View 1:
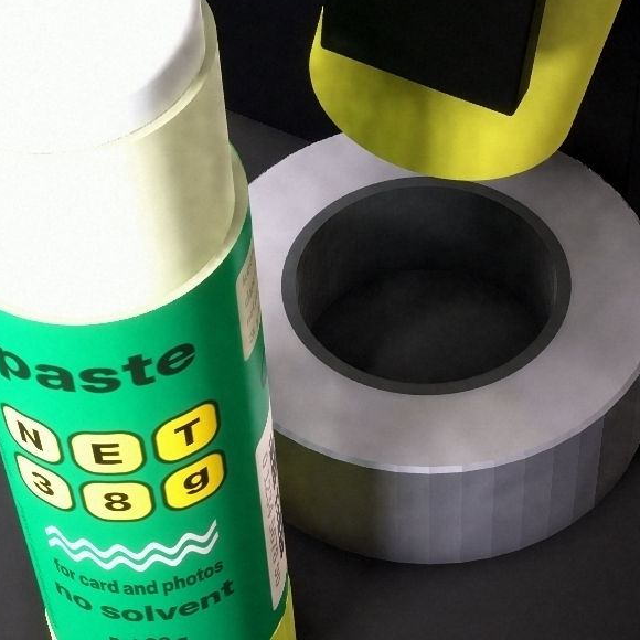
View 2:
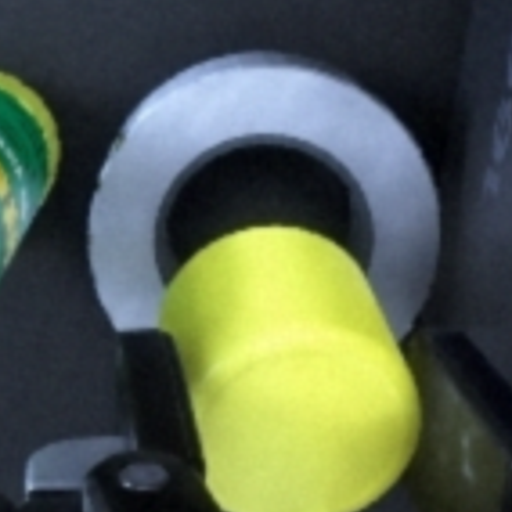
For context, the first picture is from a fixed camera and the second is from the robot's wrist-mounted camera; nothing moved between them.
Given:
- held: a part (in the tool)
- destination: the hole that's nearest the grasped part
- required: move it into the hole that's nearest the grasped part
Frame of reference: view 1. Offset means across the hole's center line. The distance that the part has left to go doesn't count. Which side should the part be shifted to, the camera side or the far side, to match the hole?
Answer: The far side, 2 mm.

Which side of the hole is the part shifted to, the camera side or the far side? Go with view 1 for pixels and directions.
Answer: The camera side, 2 mm.

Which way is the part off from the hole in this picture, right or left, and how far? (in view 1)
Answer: Right, 2 mm

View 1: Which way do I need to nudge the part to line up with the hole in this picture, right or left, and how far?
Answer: Left, 2 mm

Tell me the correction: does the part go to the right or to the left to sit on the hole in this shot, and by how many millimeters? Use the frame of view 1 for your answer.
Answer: To the left, 2 millimeters

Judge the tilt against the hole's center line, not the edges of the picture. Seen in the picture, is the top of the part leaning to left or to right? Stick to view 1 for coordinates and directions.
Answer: right
